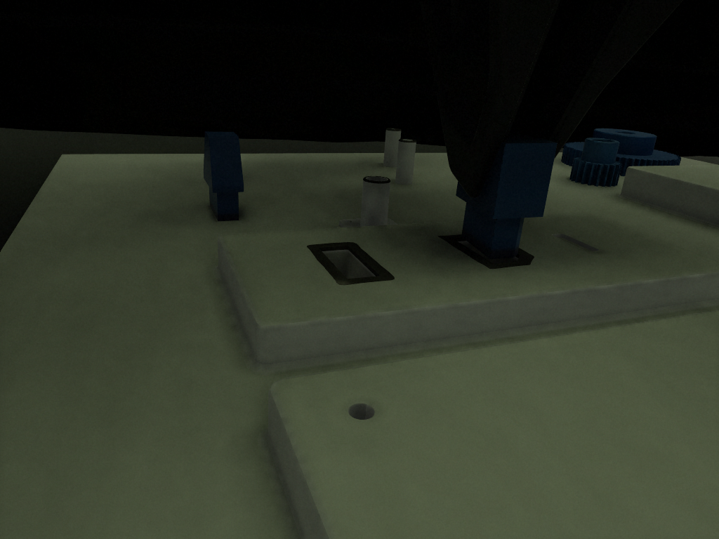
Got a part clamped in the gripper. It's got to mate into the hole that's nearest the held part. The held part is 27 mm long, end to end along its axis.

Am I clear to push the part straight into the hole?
Yes. It's lined up and straight, so slide it straight in.
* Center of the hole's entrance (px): (489, 248)
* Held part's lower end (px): (489, 246)
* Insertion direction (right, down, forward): [-0.06, 0.93, 0.37]
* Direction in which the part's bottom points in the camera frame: [-0.05, 0.93, 0.37]

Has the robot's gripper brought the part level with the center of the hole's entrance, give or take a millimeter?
Yes
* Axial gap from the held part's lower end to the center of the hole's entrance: 0.5 mm
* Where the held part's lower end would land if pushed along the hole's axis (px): (489, 248)
